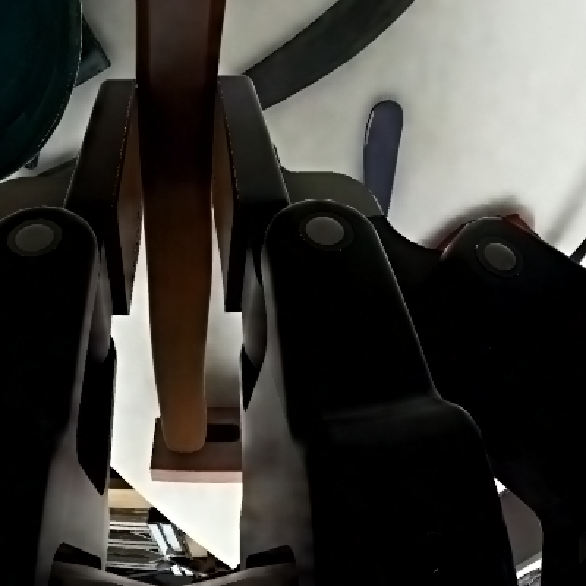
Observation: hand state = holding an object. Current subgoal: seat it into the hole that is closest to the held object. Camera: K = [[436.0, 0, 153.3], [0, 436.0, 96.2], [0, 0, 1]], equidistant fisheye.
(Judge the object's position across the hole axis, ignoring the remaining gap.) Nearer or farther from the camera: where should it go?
farther

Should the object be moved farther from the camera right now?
Yes

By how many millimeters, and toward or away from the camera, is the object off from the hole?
9.5 mm toward the camera.

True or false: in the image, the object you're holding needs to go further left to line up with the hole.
False
